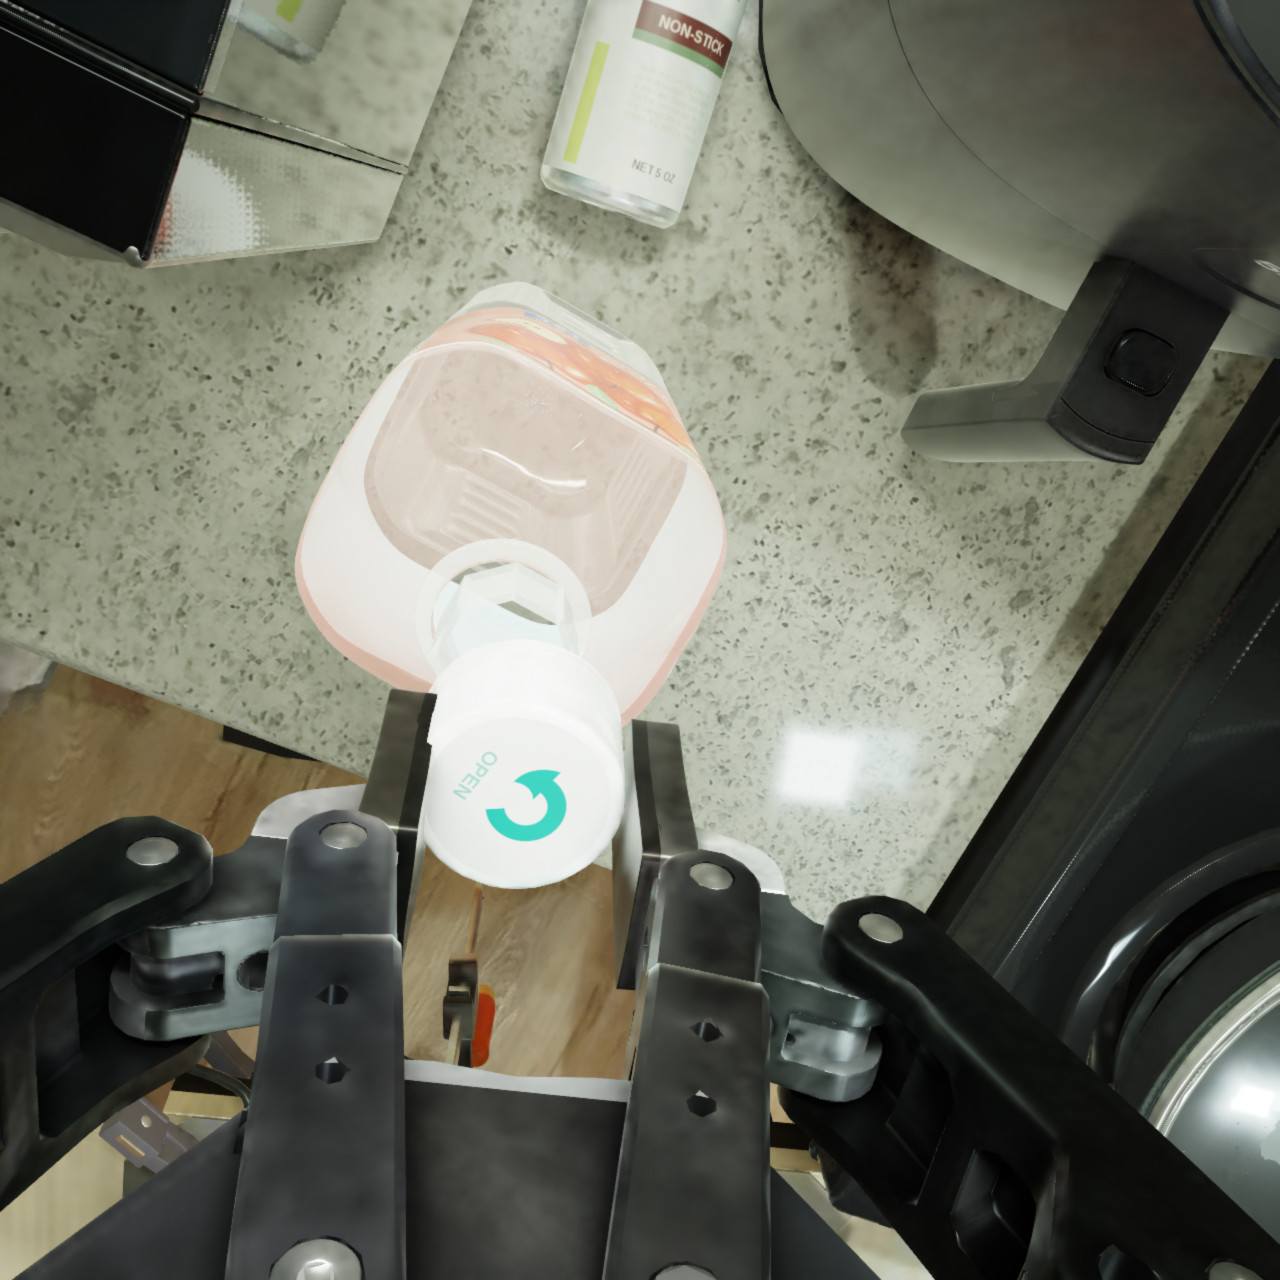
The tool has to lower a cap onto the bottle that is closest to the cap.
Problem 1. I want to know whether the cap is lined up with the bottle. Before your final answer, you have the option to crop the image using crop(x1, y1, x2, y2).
crop(330, 500, 740, 910)
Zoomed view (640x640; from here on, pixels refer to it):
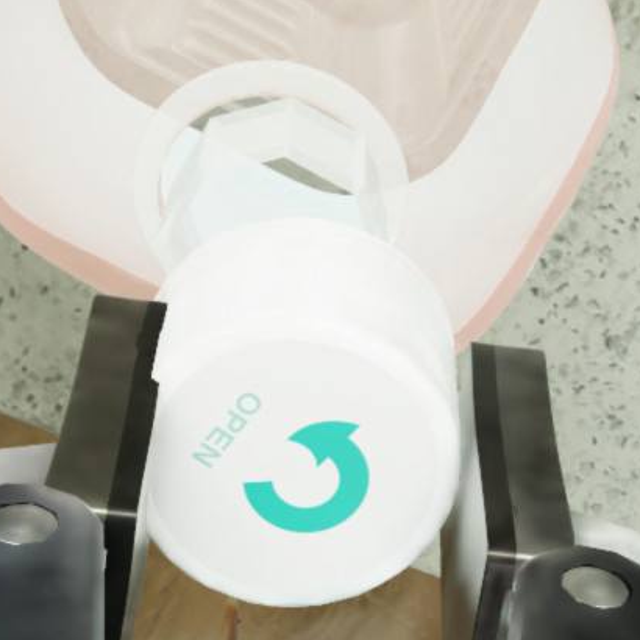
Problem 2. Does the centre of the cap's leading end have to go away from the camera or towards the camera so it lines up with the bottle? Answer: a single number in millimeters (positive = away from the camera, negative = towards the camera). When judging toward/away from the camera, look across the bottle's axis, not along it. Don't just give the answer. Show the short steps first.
Leading end at (299, 356), bottle at (273, 255)
Gap along the axis ≈ 17.3 mm
Pushed straight on, it lands at (304, 290)
Its miss has a component of 31.9 px away from the camera
Scale that way ≈ 8.56 px/mm
Offset = 31.9 / 8.56 = 3.7 mm
Final answer: -3.7
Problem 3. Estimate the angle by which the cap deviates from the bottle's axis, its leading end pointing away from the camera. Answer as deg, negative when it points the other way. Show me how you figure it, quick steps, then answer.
Leading end at (299, 356)
20 mm back along its center line: (292, 452)
If it were straight, that would be at (292, 449)
The difference has a component of 2.6 px away from the camera
At about 10.0 px/mm, that's 2.6 / 10.0 = 0.3 mm
Its back end leans asin(0.3 / 20) = 1° that way, so its leading end points towards the camera
Final answer: -1
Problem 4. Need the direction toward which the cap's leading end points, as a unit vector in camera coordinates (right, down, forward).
[-0.06, -0.36, 0.93]
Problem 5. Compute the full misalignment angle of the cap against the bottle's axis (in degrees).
1 deg
